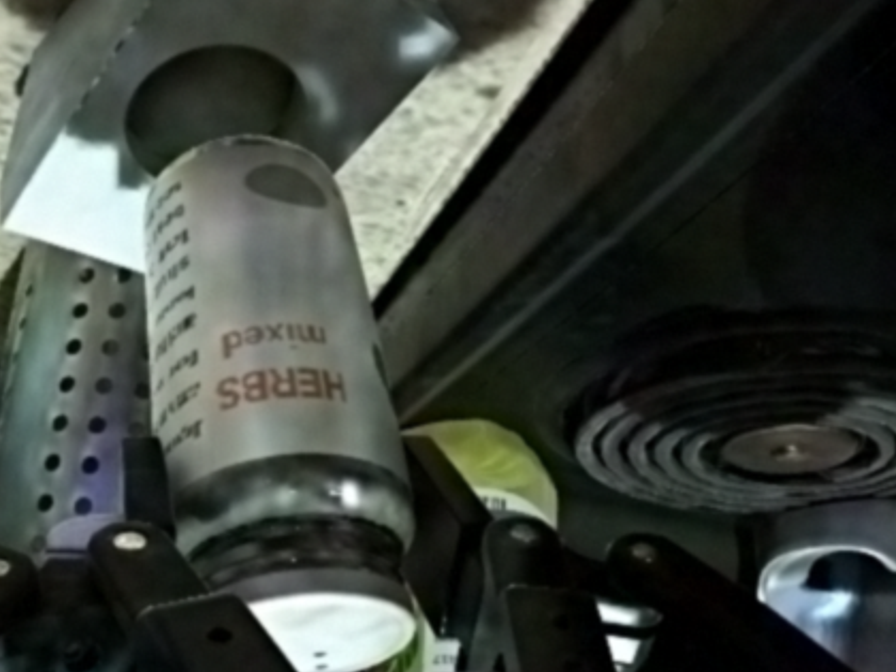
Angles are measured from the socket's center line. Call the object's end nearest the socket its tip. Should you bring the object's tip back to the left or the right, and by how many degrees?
The left, 5°
